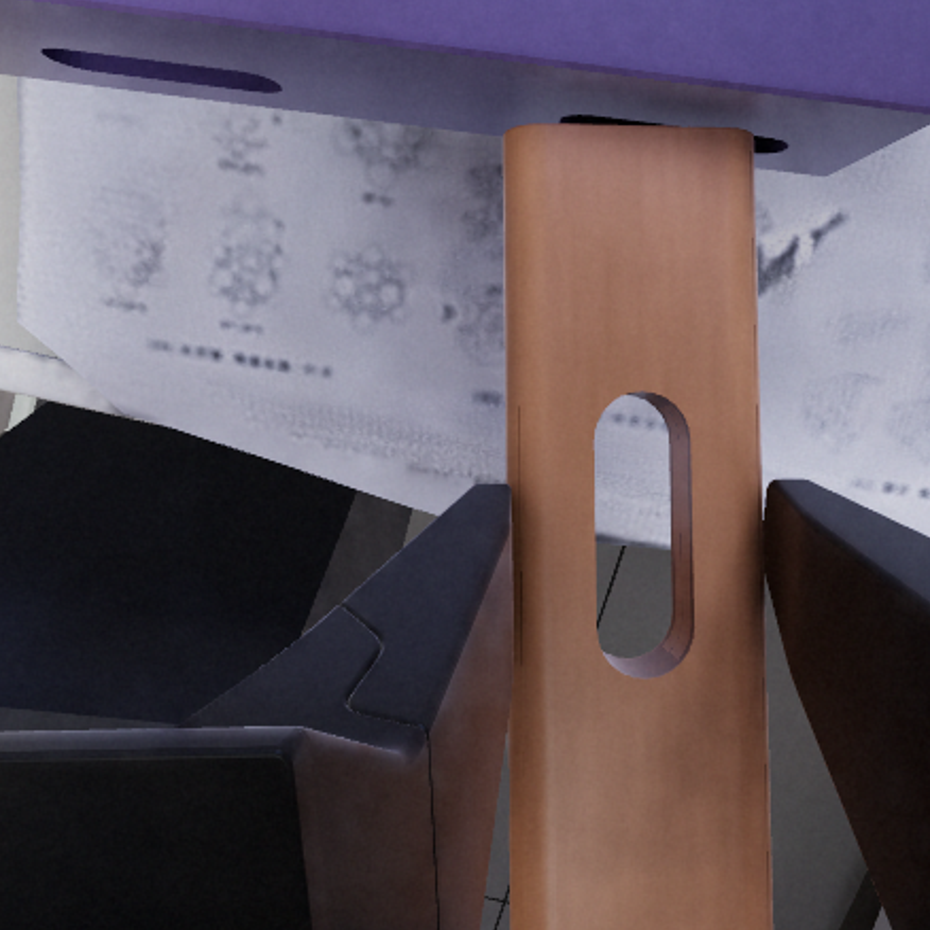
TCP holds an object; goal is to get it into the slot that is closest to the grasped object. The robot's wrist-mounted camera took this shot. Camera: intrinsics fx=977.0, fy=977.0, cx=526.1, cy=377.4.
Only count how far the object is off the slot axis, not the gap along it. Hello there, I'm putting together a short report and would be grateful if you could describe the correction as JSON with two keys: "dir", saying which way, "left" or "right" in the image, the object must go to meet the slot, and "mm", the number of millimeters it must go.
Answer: {"dir": "right", "mm": 5.3}
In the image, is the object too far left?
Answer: Yes
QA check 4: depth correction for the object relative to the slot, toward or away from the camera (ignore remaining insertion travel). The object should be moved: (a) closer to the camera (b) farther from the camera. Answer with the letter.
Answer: b
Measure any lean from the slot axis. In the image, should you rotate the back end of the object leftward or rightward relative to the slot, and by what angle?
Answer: Leftward, 8°
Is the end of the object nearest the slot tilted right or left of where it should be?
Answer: left
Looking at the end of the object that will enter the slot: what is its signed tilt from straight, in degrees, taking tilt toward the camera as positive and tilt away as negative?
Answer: -5°
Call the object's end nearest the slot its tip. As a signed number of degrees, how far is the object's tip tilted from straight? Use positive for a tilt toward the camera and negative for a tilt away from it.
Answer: -5°
